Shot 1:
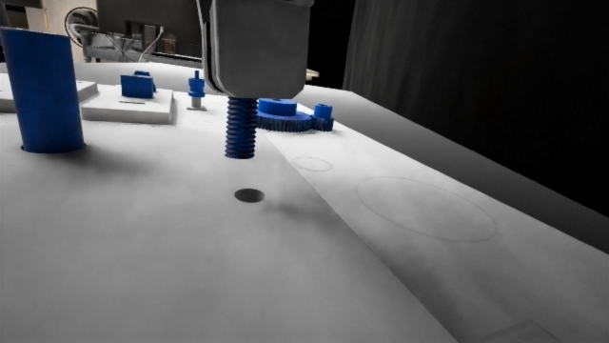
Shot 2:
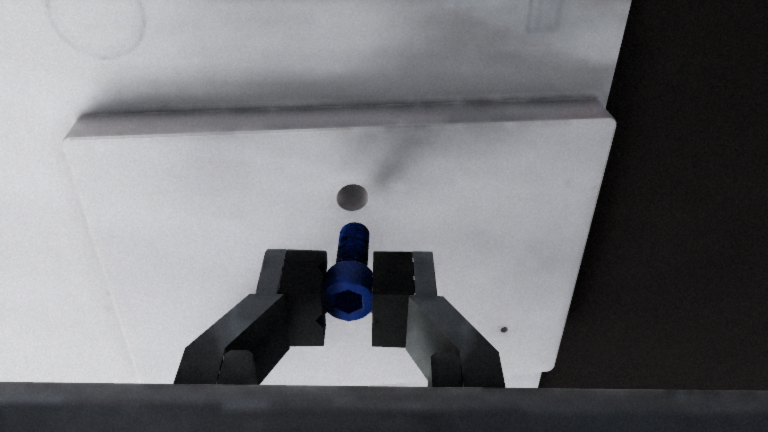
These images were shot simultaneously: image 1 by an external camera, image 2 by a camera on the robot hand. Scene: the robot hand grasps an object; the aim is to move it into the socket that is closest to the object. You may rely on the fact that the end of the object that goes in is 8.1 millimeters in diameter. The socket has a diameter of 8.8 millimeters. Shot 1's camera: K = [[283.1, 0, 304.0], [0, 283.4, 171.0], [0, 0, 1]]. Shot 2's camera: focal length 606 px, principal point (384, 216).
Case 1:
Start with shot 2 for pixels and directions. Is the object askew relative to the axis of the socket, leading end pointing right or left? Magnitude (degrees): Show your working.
Leading end at (354, 233)
20 mm back along its center line: (350, 279)
If it were straight, that would be at (360, 280)
The difference has a component of 9.9 px left
At about 4.02 px/mm, that's 9.9 / 4.02 = 2.5 mm
Its tail end leans asin(2.5 / 20) = 7° that way, so its leading end points right
=> 7° right
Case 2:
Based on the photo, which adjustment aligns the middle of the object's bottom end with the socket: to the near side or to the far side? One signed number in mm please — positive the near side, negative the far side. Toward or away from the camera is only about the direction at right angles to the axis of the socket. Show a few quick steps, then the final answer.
Shot 2: leading end at (354, 233), socket at (352, 198)
Shot 1: leading end at (239, 156), socket at (250, 194)
Let g be the gap along the axis, d the offset away from shot 2's camera, and s the offset to the right in shot 2
s ≈ -0.7 mm
In shot 2 it looks 9.7 mm out along the axis: 0.55 g + 0.84 d = 9.7
In shot 1 it looks 10.5 mm out along the axis: 0.9 g - 0.14 d - 0.42 s = 10.5
Solving: g = 11.9 mm, d = 3.7 mm
=> 3.7
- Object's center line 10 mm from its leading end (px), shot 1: (241, 119)
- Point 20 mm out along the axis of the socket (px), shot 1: (256, 128)
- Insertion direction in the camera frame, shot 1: [-0.14, 0.93, 0.35]
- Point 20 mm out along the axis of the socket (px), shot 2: (357, 239)
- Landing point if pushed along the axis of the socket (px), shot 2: (351, 209)
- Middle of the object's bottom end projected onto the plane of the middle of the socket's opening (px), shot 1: (237, 195)
